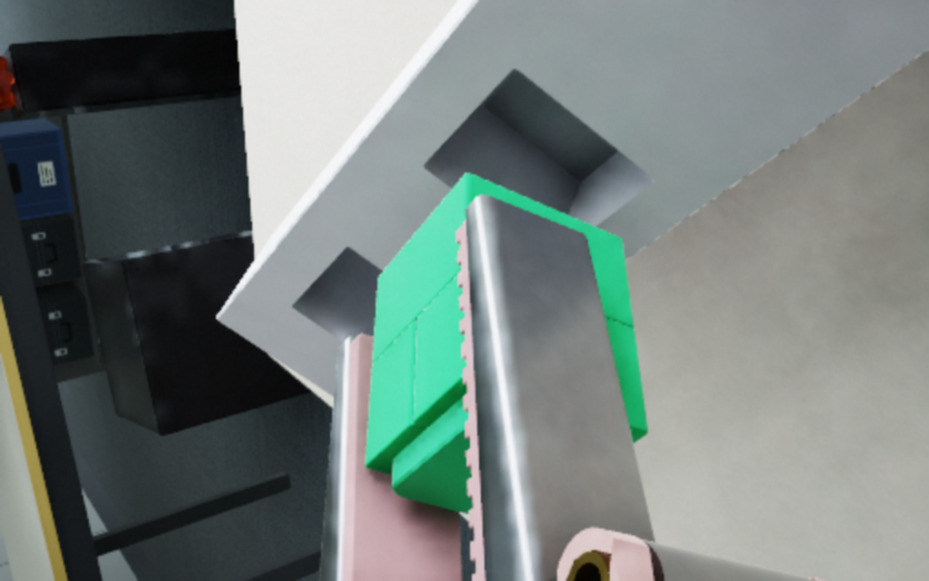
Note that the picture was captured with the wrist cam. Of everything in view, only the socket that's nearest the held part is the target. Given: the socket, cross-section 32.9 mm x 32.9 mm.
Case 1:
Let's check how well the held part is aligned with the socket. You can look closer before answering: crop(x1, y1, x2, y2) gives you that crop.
crop(340, 0, 840, 500)
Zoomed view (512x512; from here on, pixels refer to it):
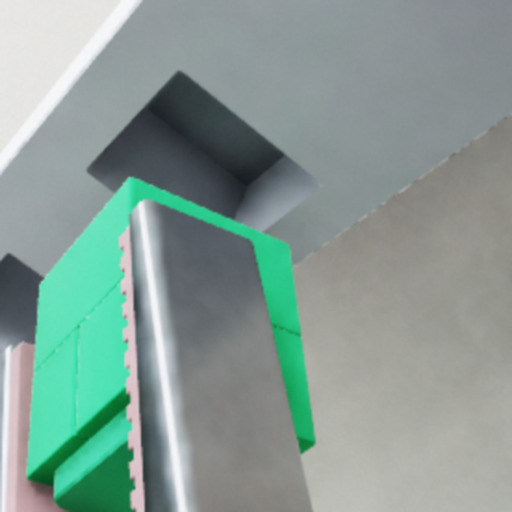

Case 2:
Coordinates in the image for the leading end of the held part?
(161, 265)

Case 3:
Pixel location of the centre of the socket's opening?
(198, 177)

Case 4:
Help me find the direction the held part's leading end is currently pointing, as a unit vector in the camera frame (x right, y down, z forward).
[0.00, -0.79, 0.62]

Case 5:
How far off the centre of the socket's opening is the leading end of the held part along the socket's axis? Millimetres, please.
21.4 mm

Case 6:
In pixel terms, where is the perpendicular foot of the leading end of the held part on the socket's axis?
(163, 255)

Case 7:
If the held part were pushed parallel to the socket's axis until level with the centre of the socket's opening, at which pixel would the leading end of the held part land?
(196, 187)

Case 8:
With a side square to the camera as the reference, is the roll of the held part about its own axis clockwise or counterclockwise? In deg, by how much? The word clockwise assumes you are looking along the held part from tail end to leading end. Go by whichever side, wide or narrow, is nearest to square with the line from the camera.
Clockwise, 33.5°

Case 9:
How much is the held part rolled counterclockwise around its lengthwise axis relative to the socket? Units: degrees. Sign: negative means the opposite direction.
1.8

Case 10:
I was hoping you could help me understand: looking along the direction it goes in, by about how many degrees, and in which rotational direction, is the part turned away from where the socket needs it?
1.8° counterclockwise

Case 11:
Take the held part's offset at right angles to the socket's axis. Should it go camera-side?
Yes.

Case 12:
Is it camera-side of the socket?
No.
